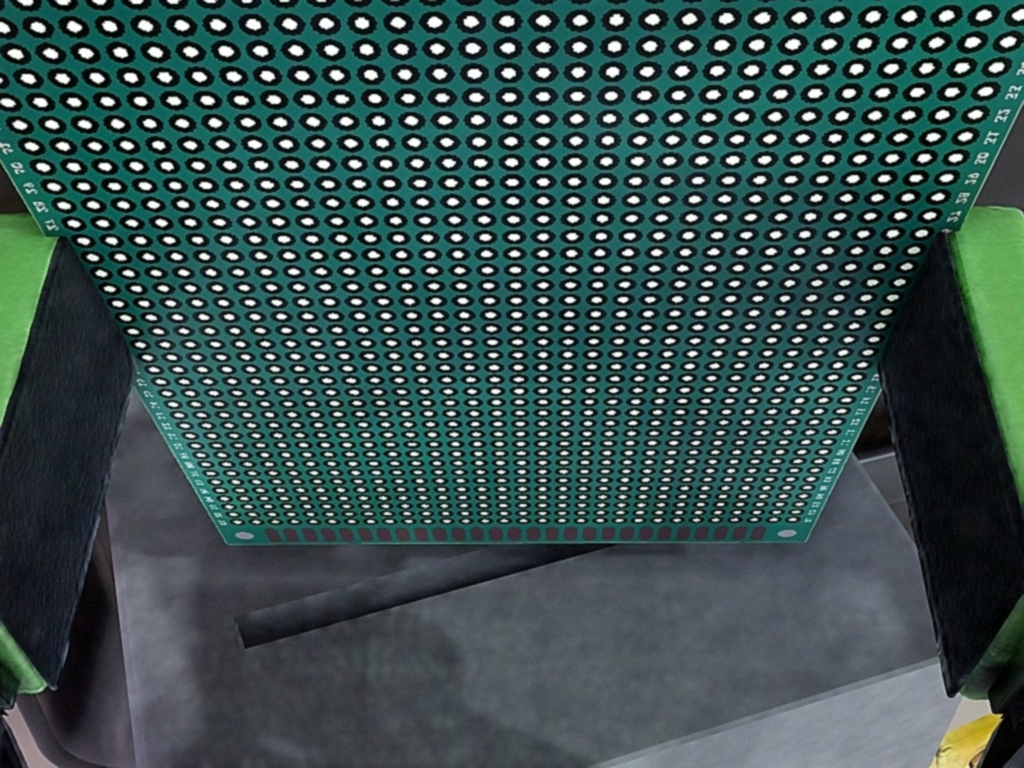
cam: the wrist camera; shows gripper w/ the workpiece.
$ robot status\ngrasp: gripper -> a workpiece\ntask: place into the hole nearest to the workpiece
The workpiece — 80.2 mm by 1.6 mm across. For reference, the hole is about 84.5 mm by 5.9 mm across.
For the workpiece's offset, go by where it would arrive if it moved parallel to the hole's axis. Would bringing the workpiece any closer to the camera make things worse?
Yes
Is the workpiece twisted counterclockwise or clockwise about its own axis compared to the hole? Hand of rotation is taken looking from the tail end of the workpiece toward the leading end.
clockwise
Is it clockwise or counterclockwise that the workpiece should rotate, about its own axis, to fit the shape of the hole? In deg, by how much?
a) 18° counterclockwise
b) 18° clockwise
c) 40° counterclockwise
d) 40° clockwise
a
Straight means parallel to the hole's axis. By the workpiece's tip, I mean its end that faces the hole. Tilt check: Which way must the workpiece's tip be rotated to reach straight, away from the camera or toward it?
The tip must be rotated 14° toward the camera.
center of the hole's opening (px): [515, 556]
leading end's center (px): [515, 538]
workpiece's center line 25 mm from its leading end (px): [511, 459]
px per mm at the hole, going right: 6.6
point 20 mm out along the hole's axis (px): [512, 471]
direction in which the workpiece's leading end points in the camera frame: [0.02, 0.49, 0.87]
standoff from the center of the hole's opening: 0.0143 m
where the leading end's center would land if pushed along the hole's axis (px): [517, 596]
